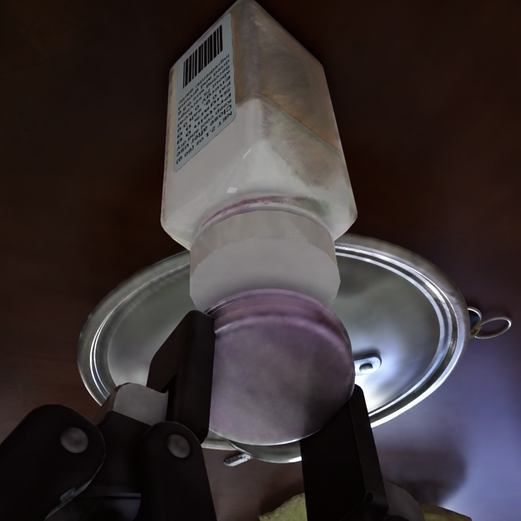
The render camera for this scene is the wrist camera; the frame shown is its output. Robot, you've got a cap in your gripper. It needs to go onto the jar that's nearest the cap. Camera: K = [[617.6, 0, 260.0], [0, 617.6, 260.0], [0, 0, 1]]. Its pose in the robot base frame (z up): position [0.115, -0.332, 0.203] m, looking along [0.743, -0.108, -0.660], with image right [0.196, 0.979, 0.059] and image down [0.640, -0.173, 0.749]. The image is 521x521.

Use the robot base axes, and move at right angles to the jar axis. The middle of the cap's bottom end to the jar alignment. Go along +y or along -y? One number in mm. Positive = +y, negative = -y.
+3.1
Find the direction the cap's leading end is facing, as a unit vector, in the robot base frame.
[0.29, -0.08, -0.95]
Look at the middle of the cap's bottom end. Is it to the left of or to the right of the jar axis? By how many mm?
Left, 1.1 mm
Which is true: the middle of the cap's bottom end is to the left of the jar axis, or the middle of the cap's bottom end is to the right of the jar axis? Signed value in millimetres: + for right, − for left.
-1.1
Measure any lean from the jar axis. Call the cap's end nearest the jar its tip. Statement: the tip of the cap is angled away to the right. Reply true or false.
false
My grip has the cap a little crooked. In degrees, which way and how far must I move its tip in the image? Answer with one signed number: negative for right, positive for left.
-2°
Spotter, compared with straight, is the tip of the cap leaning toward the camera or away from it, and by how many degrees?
Away from the camera, 17°
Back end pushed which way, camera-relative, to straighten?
Away from the camera.
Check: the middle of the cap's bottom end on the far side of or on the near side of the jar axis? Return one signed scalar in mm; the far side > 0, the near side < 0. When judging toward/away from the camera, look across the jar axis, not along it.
+14.0
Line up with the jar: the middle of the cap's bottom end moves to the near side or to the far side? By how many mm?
Near side, 14.0 mm
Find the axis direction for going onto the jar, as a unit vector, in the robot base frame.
[0.00, 0.00, -1.00]
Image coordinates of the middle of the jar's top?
[264, 288]
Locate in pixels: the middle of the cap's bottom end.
[266, 358]
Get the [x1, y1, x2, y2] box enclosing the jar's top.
[189, 236, 339, 331]
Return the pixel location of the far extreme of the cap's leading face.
[272, 420]
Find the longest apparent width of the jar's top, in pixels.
151 px
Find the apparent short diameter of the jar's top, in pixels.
94 px
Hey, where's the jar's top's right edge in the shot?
[340, 282]
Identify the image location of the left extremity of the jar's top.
[189, 294]
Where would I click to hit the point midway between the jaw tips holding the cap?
[258, 367]
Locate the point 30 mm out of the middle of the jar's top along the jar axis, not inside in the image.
[273, 392]
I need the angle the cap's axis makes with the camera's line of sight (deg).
40°
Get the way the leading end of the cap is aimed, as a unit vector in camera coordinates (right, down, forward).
[-0.08, -0.51, 0.85]
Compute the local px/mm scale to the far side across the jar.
2.4
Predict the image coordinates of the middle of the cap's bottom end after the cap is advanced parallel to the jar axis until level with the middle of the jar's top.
[263, 320]
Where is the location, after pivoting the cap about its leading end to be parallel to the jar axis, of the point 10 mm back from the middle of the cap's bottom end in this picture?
[268, 392]
